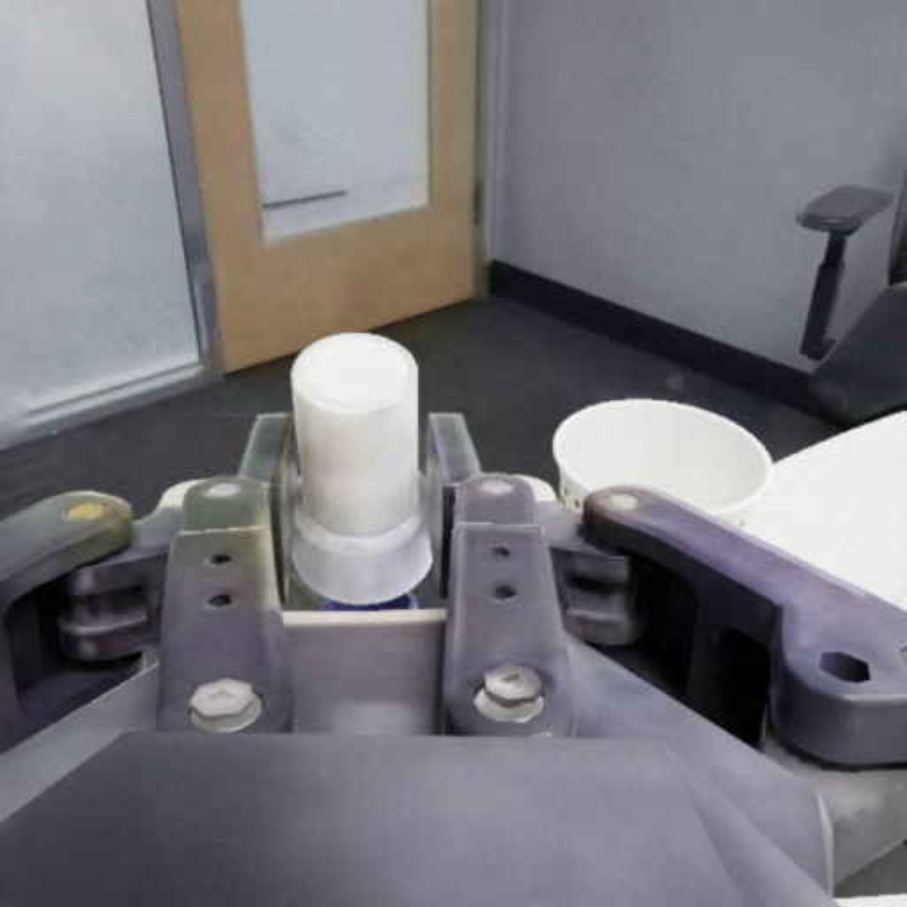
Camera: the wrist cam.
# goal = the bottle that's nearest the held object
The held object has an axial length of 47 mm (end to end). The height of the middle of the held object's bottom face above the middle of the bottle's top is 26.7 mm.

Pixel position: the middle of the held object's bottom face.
(363, 548)
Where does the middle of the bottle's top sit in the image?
(367, 606)
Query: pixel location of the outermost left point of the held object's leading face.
(292, 552)
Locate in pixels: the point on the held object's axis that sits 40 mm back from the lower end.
(357, 400)
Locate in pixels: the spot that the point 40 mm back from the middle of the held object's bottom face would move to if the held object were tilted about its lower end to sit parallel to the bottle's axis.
(354, 371)
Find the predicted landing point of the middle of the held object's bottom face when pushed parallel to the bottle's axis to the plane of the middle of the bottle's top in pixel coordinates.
(368, 647)
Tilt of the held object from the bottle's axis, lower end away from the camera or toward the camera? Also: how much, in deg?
away, 14 degrees
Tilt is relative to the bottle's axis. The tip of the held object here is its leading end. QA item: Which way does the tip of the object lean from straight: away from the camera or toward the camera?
The tip leans 14° away from the camera.
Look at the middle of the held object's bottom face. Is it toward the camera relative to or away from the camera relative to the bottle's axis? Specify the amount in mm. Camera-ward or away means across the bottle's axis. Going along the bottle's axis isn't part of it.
toward, 13.9 mm
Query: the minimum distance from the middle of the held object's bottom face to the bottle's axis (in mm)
13.9 mm
